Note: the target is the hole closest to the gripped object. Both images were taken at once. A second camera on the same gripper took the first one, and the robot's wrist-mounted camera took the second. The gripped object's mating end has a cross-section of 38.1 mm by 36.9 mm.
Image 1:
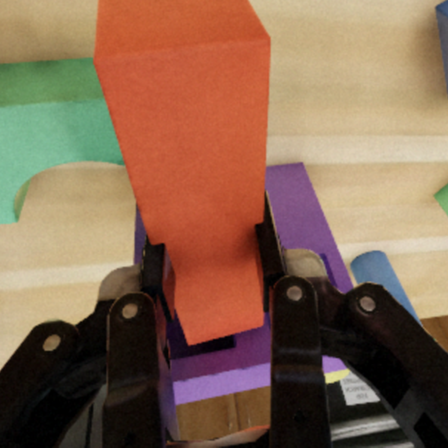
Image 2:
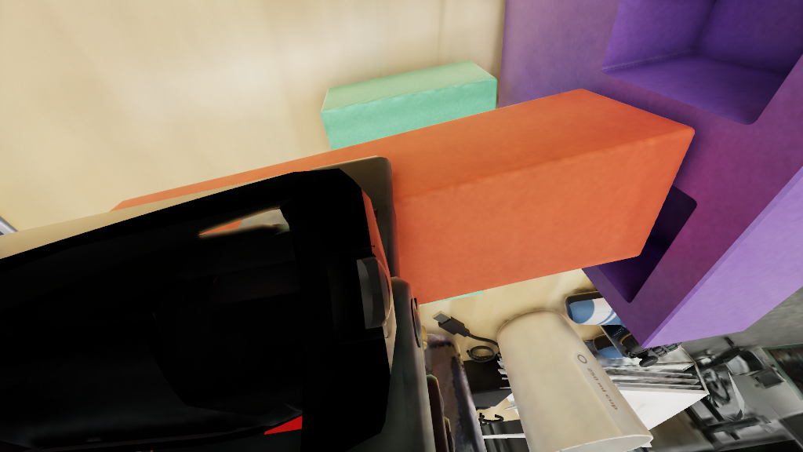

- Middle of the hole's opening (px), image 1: (191, 311)
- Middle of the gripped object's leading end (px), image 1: (219, 298)
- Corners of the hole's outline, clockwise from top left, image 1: (149, 280), (225, 268), (237, 347), (149, 364)
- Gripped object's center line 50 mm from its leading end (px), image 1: (211, 244)
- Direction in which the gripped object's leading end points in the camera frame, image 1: [0.00, 0.71, 0.70]
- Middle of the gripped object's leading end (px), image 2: (610, 167)
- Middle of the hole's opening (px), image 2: (606, 213)
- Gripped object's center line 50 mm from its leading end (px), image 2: (443, 207)
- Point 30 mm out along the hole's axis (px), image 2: (512, 231)
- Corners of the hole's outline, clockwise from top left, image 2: (584, 127), (700, 201), (629, 305), (558, 220)
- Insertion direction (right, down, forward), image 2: [0.98, -0.19, -0.02]
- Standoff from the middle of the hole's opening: 1.0 mm
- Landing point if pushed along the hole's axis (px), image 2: (614, 167)
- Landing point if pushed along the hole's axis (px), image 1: (219, 299)

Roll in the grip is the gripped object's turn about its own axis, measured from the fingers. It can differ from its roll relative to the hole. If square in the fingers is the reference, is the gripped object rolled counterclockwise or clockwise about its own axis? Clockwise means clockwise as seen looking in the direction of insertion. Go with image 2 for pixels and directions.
Counterclockwise

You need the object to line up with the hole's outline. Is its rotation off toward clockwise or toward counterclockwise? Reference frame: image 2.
It's off toward counterclockwise.

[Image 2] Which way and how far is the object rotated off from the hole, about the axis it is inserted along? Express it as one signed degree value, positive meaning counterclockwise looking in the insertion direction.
+3.5°

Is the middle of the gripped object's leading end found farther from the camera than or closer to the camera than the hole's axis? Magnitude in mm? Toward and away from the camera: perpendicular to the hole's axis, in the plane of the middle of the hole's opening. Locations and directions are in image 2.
Closer, 7.0 mm

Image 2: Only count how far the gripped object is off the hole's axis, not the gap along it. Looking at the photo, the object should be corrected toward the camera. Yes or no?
No

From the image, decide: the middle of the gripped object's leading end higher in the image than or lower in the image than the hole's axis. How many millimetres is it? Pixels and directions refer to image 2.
Higher, 13.4 mm

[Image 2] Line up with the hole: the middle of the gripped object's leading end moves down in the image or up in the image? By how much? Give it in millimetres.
Down, 13.4 mm

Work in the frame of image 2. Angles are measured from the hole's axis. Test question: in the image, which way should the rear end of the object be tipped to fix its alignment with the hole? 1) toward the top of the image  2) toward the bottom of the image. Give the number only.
1

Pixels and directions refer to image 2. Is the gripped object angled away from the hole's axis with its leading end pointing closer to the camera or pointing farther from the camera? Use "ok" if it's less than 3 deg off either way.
ok
